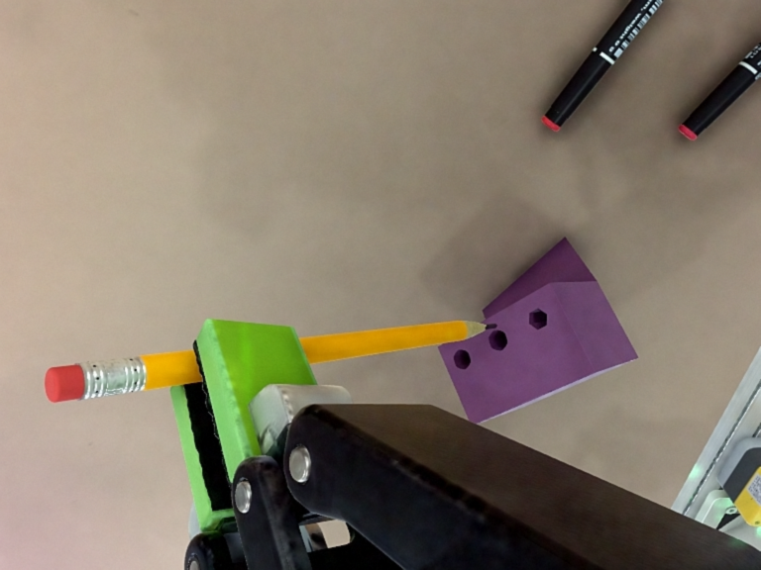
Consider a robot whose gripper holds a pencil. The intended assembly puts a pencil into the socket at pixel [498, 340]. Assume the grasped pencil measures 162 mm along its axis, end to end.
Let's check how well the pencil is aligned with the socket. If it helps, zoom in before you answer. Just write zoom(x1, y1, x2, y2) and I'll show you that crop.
zoom(450, 270, 560, 380)
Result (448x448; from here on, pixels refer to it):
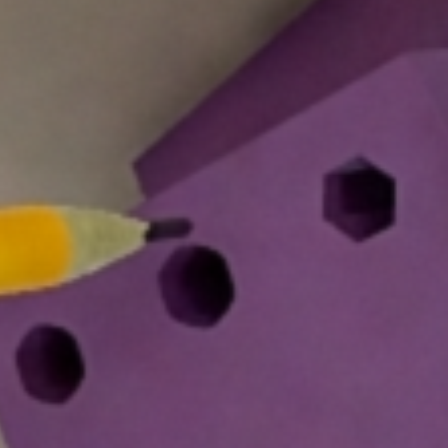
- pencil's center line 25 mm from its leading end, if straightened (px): x=46, y=245

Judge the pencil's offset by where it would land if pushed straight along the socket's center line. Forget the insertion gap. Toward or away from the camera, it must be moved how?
Away from the camera

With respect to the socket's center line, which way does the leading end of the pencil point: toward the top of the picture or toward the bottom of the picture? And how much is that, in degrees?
0 degrees
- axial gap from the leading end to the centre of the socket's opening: 9.1 mm
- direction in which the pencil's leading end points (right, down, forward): [0.67, -0.02, 0.74]
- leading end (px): x=189, y=225
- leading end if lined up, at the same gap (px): x=149, y=294

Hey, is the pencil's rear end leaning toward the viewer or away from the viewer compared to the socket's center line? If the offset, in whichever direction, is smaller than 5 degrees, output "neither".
neither
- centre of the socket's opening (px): x=196, y=286
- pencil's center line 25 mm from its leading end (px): x=47, y=245

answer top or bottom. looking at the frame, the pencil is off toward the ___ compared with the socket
top

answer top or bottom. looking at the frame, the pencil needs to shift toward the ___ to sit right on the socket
bottom
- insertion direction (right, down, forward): [0.67, -0.02, 0.74]
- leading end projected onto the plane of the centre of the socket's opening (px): x=235, y=219
